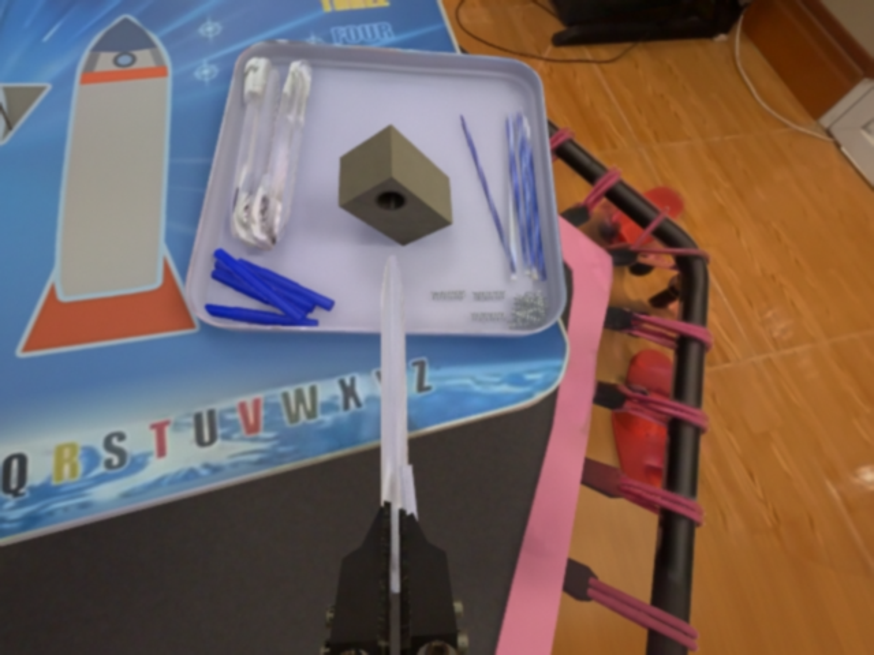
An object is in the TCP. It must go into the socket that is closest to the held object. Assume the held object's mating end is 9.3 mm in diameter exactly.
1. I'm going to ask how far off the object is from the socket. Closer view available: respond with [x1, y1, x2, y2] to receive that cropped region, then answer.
[300, 120, 520, 340]
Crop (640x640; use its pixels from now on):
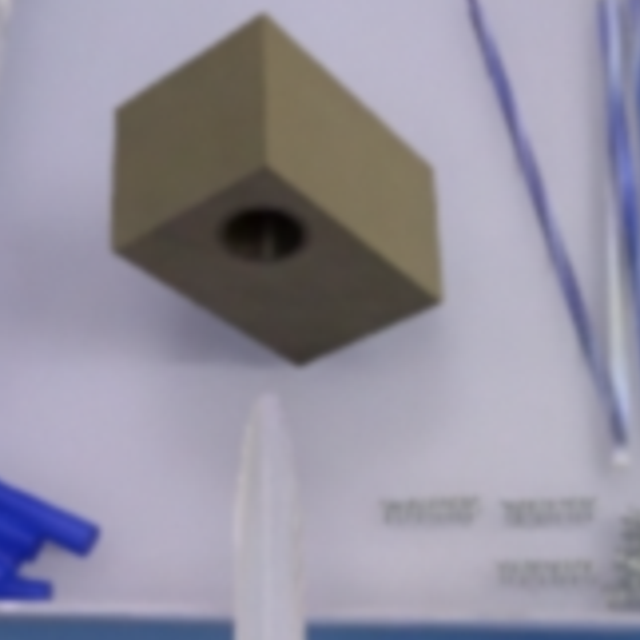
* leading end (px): [267, 399]
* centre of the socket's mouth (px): [263, 234]
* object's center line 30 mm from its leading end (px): [269, 585]
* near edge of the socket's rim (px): [263, 209]
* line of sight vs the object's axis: 61°
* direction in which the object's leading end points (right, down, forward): [-0.04, -0.94, 0.34]
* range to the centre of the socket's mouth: 21.6 cm
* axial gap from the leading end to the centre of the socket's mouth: 0.031 m
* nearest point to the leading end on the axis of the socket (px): [266, 404]
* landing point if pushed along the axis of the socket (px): [264, 228]
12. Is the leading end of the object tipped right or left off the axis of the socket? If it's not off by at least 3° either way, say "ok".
ok
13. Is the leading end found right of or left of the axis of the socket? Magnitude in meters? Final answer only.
0.000 m
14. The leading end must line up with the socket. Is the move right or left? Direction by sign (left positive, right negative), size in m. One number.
0.000
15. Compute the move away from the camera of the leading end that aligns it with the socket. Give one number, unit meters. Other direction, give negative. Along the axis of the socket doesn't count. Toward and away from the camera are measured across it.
+0.002
